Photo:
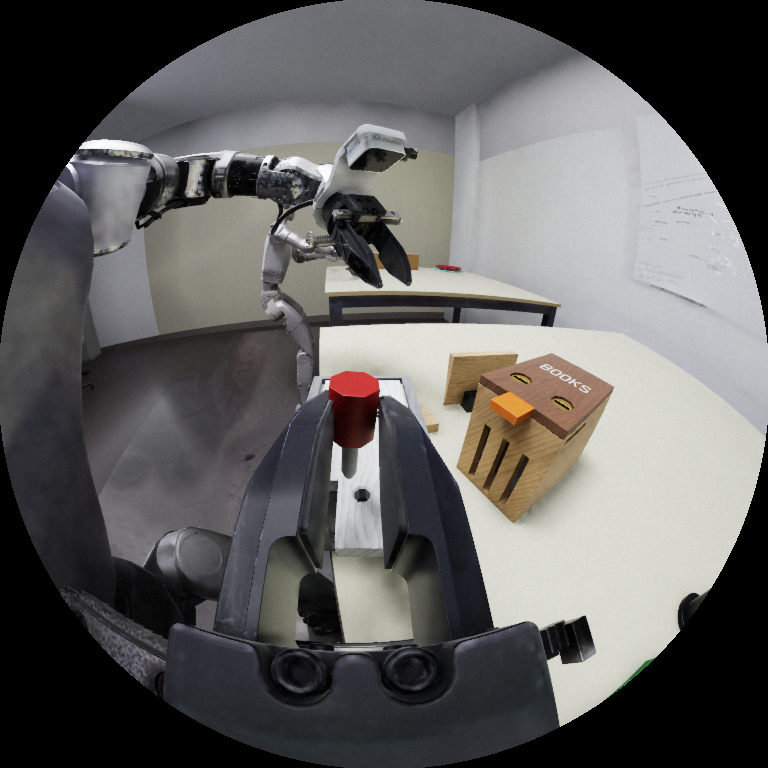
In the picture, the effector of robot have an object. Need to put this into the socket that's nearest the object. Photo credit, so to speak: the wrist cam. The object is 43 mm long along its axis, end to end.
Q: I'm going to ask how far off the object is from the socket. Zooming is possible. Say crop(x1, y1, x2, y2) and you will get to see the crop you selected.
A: crop(290, 400, 420, 530)
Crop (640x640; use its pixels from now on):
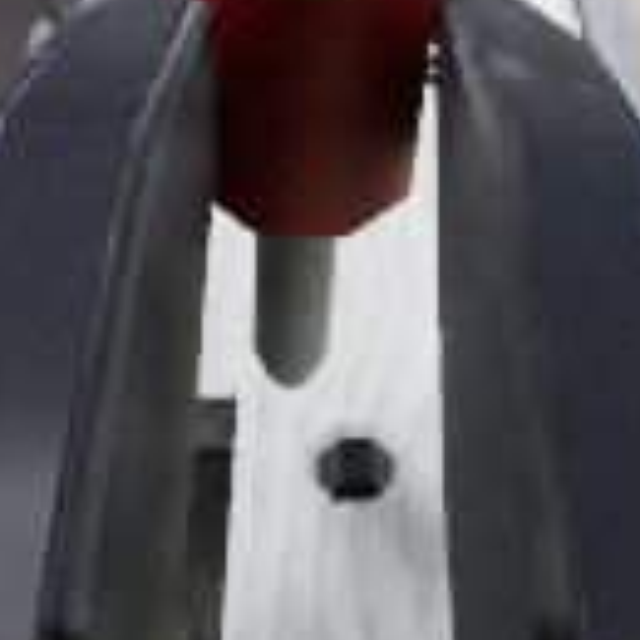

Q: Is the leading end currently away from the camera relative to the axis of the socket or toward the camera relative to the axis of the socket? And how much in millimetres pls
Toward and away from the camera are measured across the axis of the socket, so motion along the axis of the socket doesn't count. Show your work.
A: Leading end at (289, 376), socket at (355, 463)
Gap along the axis ≈ 15.0 mm
Pushed straight in, it lands at (299, 482)
Its miss has a component of 16.6 px toward the camera
Scale that way ≈ 8.84 px/mm
Offset = 16.6 / 8.84 = 1.9 mm
Final answer: Toward, 1.9 mm

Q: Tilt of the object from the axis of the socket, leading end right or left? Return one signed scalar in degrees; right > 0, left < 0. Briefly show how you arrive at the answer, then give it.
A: Leading end at (289, 376)
30 mm back along its center line: (305, 84)
If it were straight, that would be at (266, 82)
The difference has a component of 38.9 px right
At about 15.07 px/mm, that's 38.9 / 15.07 = 2.6 mm
Its upper end leans asin(2.6 / 30) = 5° that way, so its leading end points left
Final answer: -5

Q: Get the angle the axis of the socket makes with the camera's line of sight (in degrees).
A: 36 deg

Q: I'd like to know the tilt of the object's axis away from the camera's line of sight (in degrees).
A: 40 deg

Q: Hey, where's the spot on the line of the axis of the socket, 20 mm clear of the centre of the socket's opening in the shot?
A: (350, 315)

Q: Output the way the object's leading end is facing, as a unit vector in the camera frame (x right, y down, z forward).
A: [-0.12, 0.86, 0.49]

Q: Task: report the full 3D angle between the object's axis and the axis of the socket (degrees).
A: 5 deg
